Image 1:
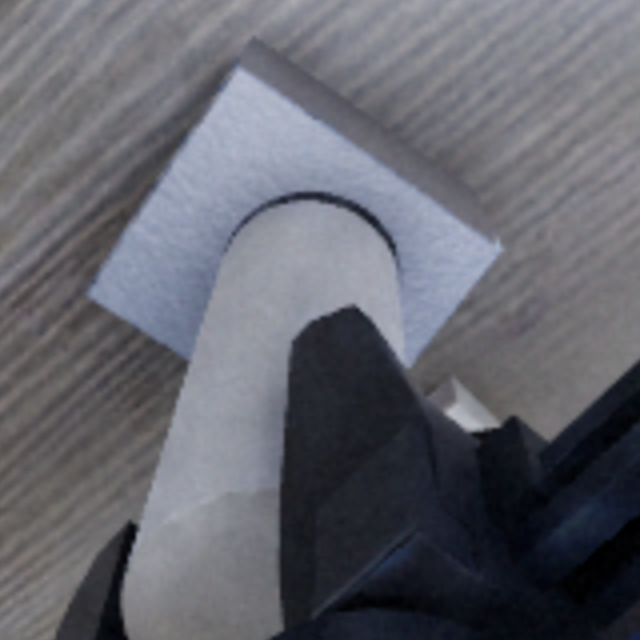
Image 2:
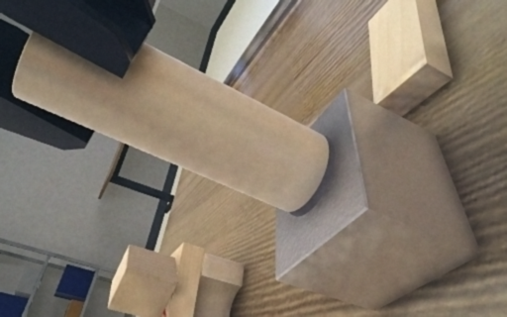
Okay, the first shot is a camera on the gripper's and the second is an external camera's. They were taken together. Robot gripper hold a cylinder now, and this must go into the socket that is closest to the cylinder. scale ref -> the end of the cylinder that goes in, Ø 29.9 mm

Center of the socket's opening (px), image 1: [310, 279]
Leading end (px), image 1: [308, 286]
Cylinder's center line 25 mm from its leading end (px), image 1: [301, 348]
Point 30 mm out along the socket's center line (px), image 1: [307, 344]
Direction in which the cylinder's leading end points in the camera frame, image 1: [0.09, -0.48, 0.87]
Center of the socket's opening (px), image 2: [308, 175]
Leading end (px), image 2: [301, 172]
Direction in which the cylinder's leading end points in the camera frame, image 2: [0.85, 0.39, 0.35]
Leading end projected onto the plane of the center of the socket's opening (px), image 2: [309, 175]
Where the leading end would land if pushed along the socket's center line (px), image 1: [308, 281]
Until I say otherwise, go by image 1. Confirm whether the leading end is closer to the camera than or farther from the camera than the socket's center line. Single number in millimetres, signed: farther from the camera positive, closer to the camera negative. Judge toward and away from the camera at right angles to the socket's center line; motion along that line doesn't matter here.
+0.2
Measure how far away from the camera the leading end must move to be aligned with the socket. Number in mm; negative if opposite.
-0.2
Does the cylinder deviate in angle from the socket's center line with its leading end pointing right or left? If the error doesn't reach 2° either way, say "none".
none
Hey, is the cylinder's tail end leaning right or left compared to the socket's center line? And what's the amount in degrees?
1° left
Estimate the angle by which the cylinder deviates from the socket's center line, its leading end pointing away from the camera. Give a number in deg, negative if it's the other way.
-3
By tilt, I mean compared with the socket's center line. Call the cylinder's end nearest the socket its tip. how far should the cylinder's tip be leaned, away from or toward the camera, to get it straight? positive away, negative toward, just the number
+3°
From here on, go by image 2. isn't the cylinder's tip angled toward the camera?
no
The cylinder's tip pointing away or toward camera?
away
